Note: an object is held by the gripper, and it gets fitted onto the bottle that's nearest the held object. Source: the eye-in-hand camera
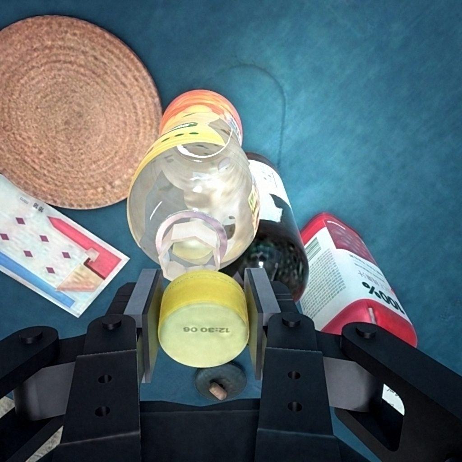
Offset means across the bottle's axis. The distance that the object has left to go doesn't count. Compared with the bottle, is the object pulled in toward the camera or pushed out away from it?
Pushed out

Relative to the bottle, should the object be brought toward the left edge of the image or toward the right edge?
It should be brought toward the left edge.

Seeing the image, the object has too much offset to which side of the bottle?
The right

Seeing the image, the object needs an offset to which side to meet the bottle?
The left

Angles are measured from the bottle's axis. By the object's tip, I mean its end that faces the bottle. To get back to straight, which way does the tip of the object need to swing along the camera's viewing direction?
Away from the camera

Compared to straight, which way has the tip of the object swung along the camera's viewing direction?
Toward the camera

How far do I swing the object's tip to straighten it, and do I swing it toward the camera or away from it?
2°, away from the camera
